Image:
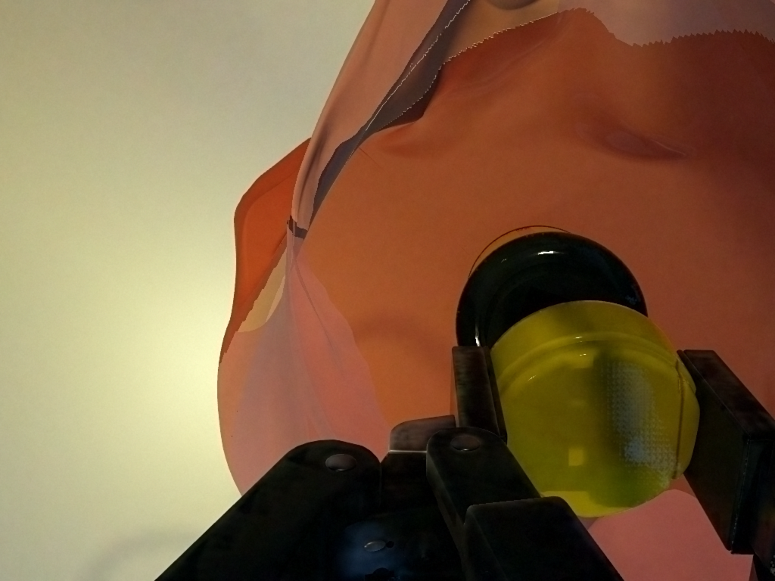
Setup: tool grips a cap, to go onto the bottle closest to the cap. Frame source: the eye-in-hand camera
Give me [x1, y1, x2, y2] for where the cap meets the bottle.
[380, 230, 720, 570]
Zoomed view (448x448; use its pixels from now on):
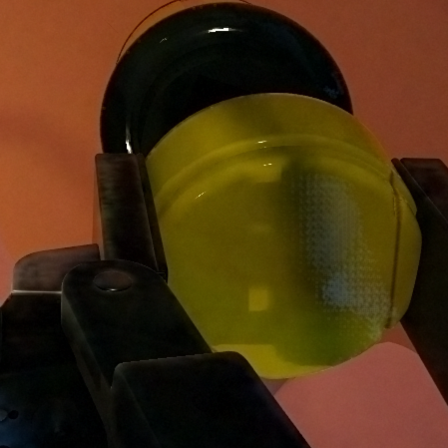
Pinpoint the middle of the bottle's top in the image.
(235, 150)
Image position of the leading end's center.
(260, 206)
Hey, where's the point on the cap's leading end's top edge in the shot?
(274, 92)
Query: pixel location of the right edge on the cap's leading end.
(393, 202)
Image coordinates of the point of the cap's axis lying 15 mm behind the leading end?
(280, 269)
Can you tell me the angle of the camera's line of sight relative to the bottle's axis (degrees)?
10.1°
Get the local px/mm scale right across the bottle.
5.9
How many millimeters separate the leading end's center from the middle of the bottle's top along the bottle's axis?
Can't tell exactly from nearly end-on: roughly 17 to 38 mm. A look from the side would settle it.
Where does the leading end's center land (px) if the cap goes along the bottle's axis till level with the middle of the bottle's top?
(247, 175)
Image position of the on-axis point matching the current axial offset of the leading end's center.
(247, 177)
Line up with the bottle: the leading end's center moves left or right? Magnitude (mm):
Left, 2.1 mm
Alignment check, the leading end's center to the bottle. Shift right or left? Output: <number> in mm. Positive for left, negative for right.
2.1
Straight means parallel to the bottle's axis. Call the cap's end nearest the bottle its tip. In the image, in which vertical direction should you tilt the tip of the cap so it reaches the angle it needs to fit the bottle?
Down
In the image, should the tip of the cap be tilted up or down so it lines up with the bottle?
down
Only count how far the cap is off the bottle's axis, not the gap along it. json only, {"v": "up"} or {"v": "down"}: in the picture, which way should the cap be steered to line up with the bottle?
{"v": "up"}
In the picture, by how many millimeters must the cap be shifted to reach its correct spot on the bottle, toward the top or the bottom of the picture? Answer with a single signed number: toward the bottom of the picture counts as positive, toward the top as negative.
-4.4 mm
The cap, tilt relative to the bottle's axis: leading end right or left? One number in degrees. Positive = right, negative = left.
-5.7
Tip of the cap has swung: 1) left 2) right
1
